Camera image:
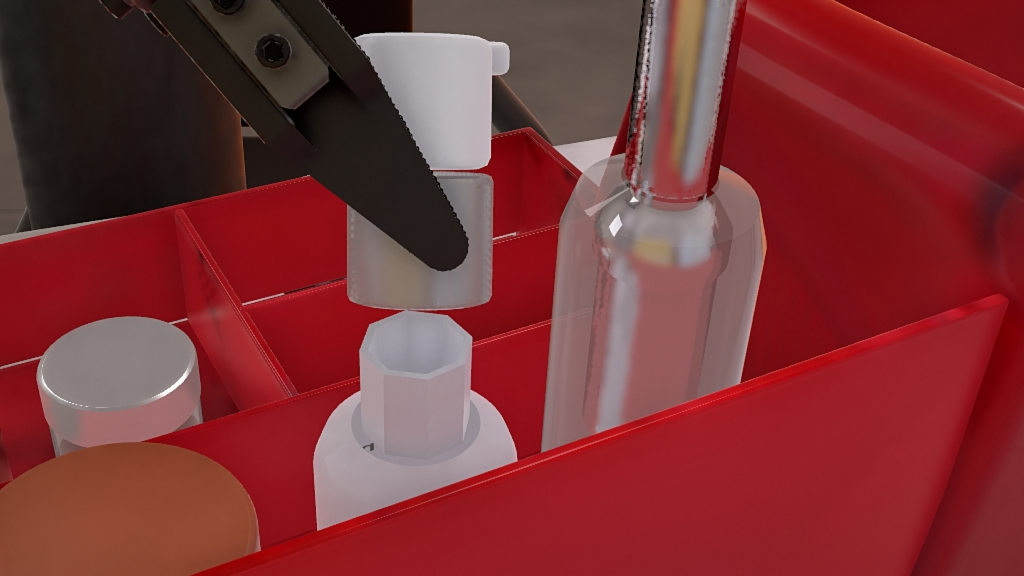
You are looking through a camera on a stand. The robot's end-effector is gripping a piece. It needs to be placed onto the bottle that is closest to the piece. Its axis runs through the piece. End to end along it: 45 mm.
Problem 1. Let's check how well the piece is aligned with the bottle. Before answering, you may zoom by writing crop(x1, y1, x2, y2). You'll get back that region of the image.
crop(150, 0, 650, 500)
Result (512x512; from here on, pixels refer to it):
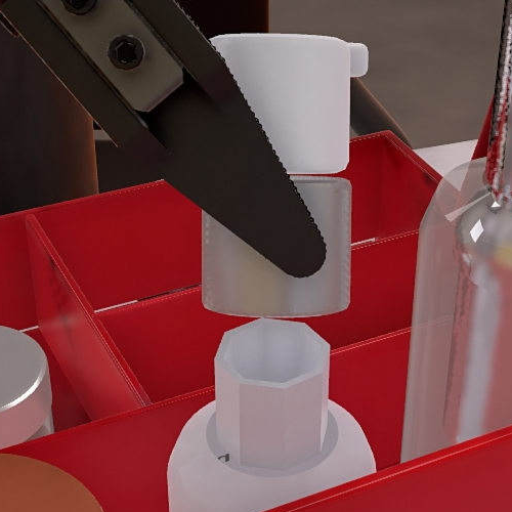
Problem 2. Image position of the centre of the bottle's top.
(272, 352)
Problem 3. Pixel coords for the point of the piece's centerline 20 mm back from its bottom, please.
(276, 189)
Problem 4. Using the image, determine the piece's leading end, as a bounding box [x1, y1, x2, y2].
[202, 298, 350, 318]
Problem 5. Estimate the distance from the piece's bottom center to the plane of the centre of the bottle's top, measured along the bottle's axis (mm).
9.3
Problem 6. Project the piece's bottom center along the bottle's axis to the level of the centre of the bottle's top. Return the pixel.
(275, 351)
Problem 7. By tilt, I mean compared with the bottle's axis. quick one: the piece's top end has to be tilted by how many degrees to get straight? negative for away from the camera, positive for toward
+28.0°
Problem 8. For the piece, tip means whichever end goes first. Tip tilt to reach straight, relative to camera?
28.0° away from the camera.
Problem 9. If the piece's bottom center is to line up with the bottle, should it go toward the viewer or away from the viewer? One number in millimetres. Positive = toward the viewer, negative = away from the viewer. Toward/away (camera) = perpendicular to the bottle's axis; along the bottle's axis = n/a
+0.2
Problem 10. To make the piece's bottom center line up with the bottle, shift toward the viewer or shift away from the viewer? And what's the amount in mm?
0.2 mm toward
